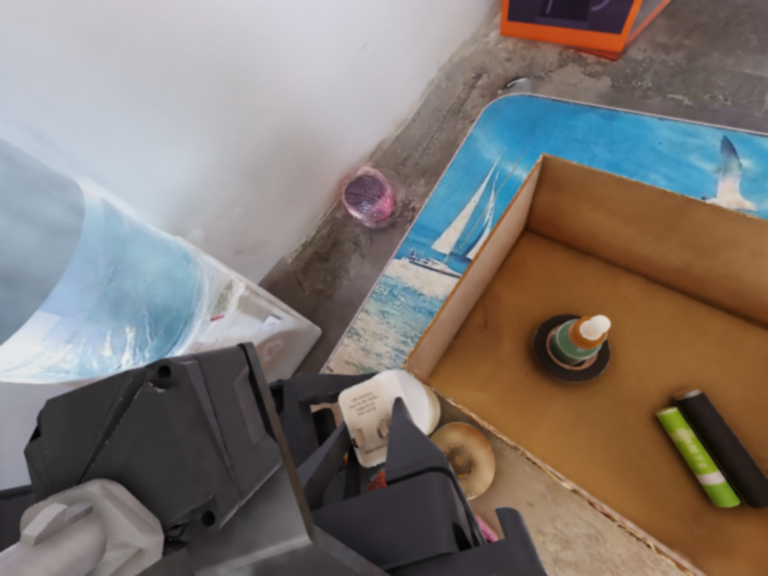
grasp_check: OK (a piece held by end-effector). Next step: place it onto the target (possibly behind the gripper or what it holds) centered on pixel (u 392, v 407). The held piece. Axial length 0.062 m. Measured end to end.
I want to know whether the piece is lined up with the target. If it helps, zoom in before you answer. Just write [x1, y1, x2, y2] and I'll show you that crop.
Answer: [320, 350, 460, 490]
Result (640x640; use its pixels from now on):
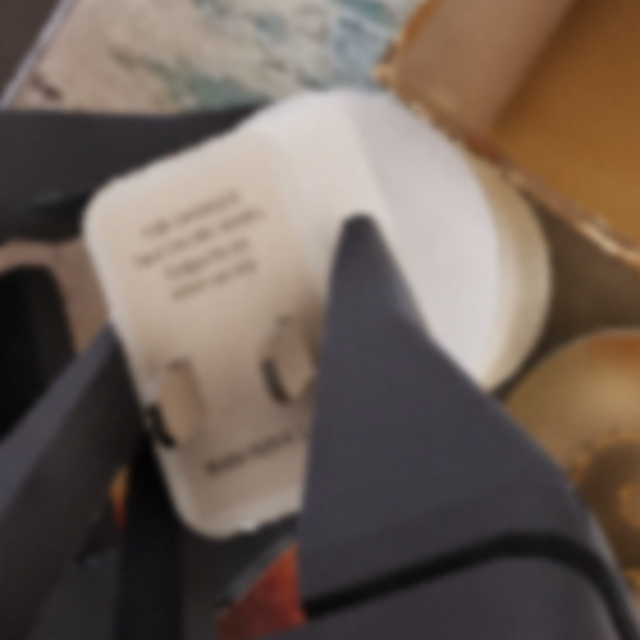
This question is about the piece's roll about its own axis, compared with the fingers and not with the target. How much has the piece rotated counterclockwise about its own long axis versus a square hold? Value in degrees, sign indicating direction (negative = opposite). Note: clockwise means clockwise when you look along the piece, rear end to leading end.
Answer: 2
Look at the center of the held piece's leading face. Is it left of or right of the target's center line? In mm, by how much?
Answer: 0.2 mm right
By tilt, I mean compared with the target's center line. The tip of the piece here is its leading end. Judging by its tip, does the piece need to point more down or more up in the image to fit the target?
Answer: down
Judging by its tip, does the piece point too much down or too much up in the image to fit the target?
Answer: up
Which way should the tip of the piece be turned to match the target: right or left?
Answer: Right
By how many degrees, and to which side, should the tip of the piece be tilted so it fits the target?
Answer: 2° to the right
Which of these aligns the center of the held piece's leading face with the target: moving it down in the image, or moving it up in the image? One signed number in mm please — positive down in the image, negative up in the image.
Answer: -0.2
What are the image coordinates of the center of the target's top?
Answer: (331, 261)
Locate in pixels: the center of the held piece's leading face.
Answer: (311, 259)
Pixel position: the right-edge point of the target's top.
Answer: (499, 259)
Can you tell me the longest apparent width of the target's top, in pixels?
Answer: 355
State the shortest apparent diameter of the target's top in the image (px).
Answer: 323
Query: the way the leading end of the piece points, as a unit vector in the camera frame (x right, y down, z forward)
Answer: [0.20, 0.19, 0.96]
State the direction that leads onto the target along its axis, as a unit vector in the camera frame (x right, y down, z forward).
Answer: [0.24, 0.37, 0.90]
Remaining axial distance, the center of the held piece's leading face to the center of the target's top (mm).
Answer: Can't tell exactly when looking along the axis: about 0 to 21 mm. A side view would help.
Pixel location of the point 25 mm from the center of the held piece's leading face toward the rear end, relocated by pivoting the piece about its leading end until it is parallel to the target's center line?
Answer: (267, 252)
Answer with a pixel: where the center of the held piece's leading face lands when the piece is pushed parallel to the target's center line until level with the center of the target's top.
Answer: (332, 262)
